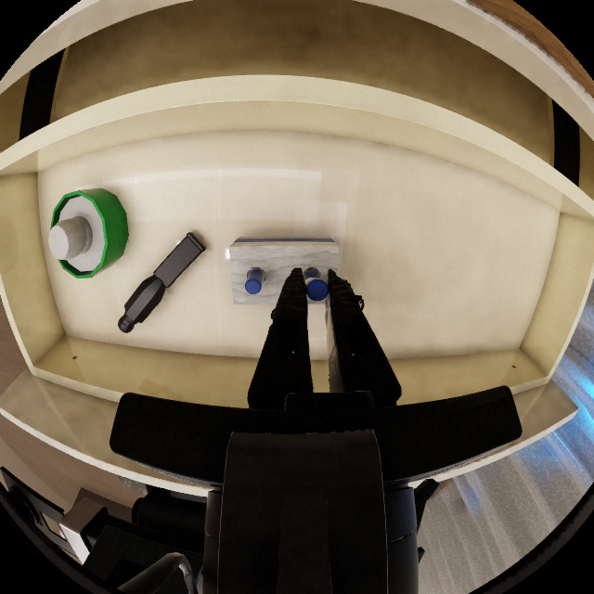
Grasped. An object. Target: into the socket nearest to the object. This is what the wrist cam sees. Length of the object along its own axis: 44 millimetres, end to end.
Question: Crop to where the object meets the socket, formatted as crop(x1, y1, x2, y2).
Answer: crop(250, 250, 350, 350)
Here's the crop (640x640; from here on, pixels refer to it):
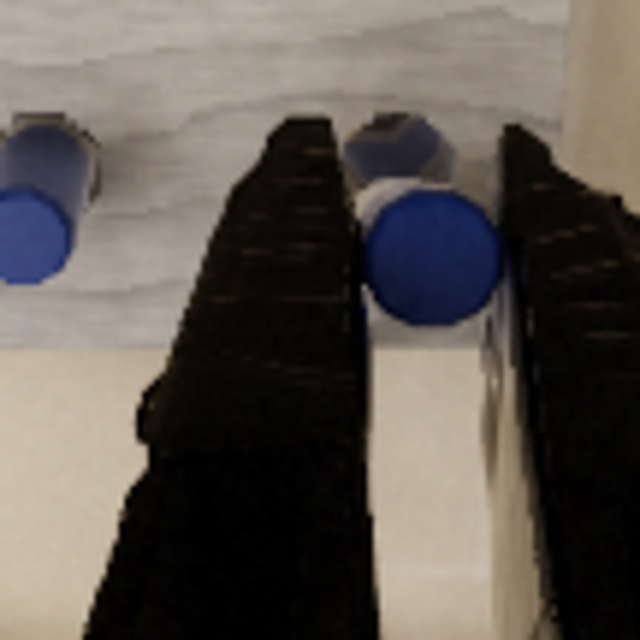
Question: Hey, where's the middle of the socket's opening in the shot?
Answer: (397, 169)
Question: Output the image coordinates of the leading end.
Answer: (395, 228)
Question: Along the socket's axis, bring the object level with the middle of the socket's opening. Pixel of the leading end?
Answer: (388, 202)
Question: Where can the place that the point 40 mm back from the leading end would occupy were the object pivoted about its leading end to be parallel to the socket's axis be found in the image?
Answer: (452, 452)
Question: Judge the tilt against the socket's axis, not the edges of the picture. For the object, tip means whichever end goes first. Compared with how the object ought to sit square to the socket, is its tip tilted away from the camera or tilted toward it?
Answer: Away from the camera
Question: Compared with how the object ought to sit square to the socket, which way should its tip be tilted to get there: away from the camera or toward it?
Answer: Toward it
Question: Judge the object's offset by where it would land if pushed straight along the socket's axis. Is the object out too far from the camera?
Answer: Yes
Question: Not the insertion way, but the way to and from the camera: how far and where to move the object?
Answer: 3 mm closer to the camera
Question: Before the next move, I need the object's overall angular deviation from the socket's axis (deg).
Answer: 19.0°
